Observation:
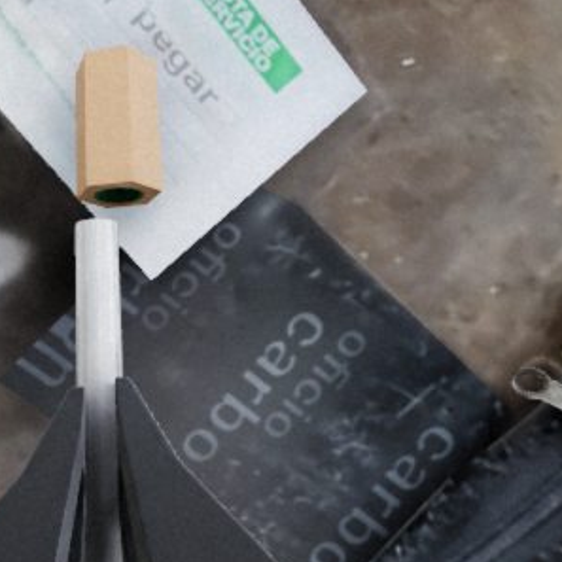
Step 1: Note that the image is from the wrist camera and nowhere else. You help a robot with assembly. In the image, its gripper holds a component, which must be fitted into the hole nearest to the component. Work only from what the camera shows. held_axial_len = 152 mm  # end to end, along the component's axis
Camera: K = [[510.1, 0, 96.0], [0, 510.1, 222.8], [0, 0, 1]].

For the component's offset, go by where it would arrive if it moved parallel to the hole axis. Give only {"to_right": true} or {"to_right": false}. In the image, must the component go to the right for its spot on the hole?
{"to_right": true}
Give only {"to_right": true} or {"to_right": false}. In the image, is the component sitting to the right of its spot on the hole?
{"to_right": false}
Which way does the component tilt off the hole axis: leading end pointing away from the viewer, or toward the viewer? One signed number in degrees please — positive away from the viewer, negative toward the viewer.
0.3
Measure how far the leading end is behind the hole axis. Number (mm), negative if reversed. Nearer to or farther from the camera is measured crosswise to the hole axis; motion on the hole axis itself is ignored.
-2
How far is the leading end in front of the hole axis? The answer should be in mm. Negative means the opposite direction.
2
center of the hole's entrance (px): (118, 195)
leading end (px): (96, 224)
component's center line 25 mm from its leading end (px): (98, 331)
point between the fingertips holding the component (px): (100, 404)
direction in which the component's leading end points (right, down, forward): [-0.02, -0.96, 0.27]
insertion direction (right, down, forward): [-0.02, -0.96, 0.26]
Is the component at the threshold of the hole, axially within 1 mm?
no
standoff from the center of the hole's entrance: 8 mm
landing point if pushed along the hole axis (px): (95, 193)
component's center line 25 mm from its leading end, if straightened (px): (98, 331)
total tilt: 0.3°
